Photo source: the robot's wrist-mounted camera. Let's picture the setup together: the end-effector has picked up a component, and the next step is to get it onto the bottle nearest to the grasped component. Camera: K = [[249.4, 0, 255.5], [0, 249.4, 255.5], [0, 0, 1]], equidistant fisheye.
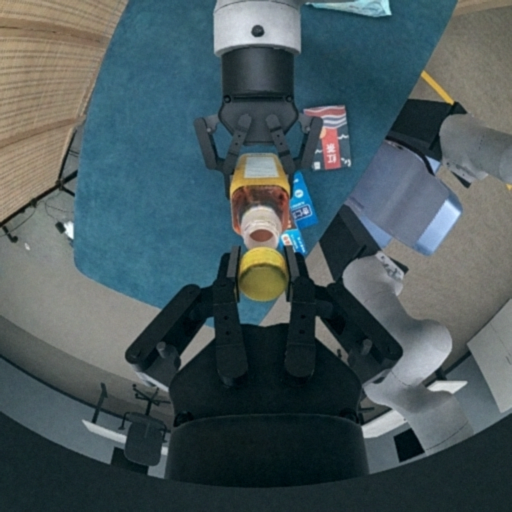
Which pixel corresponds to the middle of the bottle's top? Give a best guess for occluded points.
(261, 241)
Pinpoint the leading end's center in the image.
(262, 265)
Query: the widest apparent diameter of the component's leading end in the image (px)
44 px
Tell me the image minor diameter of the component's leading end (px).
35 px
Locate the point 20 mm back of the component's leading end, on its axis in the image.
(263, 284)
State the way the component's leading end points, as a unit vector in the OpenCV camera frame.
[0.00, -0.57, 0.82]
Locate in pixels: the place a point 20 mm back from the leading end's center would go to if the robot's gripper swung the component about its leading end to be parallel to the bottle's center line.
(263, 283)
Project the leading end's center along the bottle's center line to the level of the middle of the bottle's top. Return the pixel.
(262, 249)
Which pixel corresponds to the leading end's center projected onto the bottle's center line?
(262, 257)
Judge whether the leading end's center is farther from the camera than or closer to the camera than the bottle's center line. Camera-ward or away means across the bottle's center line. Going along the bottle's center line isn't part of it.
Farther
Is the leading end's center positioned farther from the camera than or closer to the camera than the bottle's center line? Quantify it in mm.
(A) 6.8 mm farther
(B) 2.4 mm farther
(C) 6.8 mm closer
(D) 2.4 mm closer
A
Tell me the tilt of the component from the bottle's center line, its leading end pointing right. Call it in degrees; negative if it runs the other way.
0
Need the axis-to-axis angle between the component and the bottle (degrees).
1°
